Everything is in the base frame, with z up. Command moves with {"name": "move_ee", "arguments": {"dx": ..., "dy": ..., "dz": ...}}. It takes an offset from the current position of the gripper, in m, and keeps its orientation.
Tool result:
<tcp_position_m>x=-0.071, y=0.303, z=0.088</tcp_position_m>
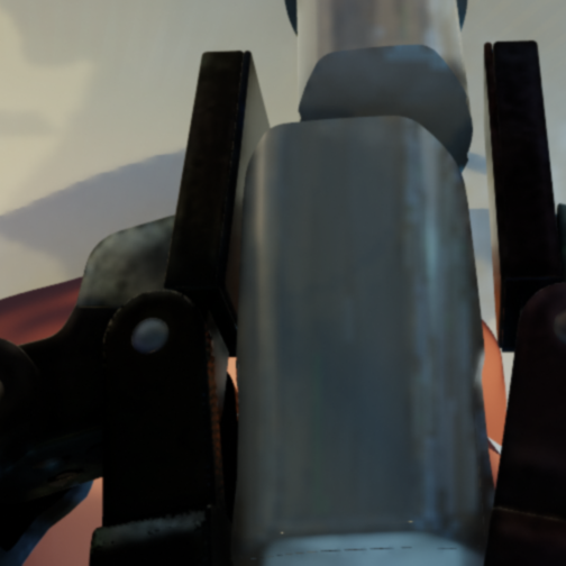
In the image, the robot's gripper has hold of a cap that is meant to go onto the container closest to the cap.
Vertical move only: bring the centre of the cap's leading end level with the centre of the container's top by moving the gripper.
{"name": "move_ee", "arguments": {"dx": 0.000, "dy": 0.000, "dz": -0.011}}
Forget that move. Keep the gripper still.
{"name": "move_ee", "arguments": {"dx": 0.000, "dy": 0.000, "dz": 0.000}}
